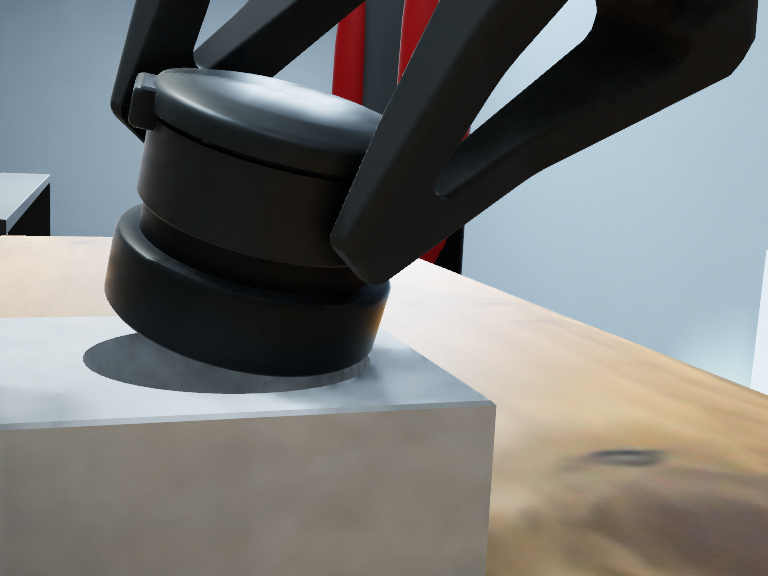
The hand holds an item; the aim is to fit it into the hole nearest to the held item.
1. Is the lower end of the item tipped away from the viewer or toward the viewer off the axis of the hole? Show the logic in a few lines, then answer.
If it were straight, the item would be seen about 79° from end-on
It's seen about 67° from end-on
Its top leans 79 - 67 = 12° toward the viewer, so its lower end points away from the viewer
=> away
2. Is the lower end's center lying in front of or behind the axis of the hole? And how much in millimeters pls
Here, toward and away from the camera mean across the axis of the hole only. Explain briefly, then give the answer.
Lower end at [242, 312], hole at [229, 355]
Gap along the axis ≈ 6.4 mm
Pushed straight in, it lands at [241, 350]
Its miss has a component of 4.3 px away from the viewer
Scale that way ≈ 1.41 px/mm
Offset = 4.3 / 1.41 = 3.0 mm
=> behind, 3.0 mm
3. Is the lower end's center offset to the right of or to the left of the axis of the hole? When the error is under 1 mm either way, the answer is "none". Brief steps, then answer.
Lower end at [242, 312], hole at [229, 355]
Gap along the axis ≈ 6.4 mm
Pushed straight in, it lands at [241, 350]
Its miss has a component of 11.3 px to the right
Scale that way ≈ 6.21 px/mm
Offset = 11.3 / 6.21 = 1.8 mm
=> right
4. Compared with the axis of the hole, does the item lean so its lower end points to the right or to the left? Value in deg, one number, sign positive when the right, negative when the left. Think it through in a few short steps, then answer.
Lower end at [242, 312]
30 mm back along its center line: [282, 136]
If it were straight, that would be at [246, 126]
The difference has a component of 35.7 px to the right
At about 6.48 px/mm, that's 35.7 / 6.48 = 5.5 mm
Its top leans asin(5.5 / 30) = 11° that way, so its lower end points to the left
=> -11
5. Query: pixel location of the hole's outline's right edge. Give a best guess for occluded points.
[371, 356]
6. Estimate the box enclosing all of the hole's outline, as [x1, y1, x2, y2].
[82, 326, 369, 393]
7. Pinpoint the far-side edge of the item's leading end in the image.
[247, 265]
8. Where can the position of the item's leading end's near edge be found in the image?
[234, 375]
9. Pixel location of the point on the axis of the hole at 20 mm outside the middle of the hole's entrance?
[232, 231]
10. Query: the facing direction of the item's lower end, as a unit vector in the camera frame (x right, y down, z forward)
[-0.26, 0.91, 0.34]
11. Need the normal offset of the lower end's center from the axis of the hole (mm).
3.5 mm
